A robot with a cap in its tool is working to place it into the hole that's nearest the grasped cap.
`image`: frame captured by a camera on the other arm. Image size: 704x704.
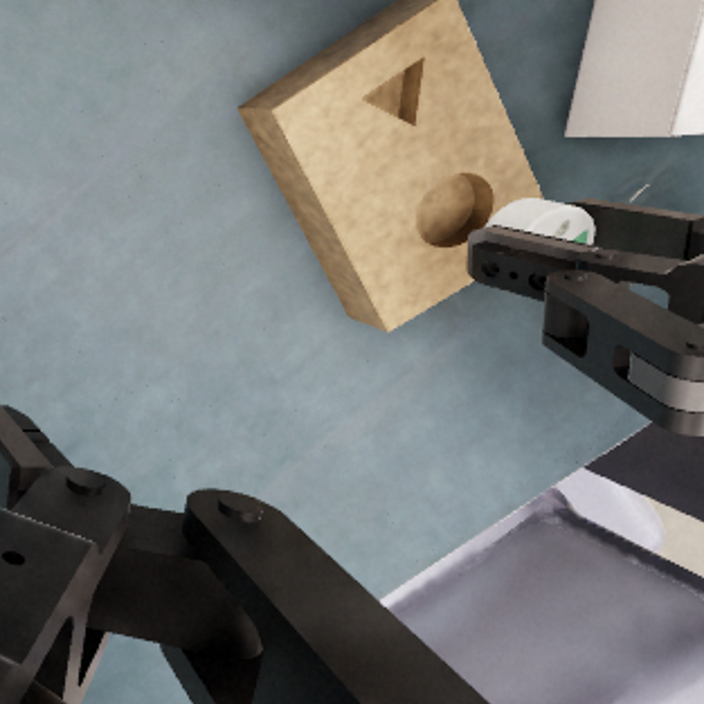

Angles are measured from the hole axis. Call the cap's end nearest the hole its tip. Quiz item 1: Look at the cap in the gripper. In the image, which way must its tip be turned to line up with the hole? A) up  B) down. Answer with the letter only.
B
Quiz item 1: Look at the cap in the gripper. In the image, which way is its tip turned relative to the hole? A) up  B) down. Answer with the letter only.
A
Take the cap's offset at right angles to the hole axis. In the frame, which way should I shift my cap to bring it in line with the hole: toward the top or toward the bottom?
top
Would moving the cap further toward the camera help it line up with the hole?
No
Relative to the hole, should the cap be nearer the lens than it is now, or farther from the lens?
Farther
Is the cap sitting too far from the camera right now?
No
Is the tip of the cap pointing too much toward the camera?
Yes
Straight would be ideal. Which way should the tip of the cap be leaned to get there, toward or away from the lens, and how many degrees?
Away from the lens, 4°
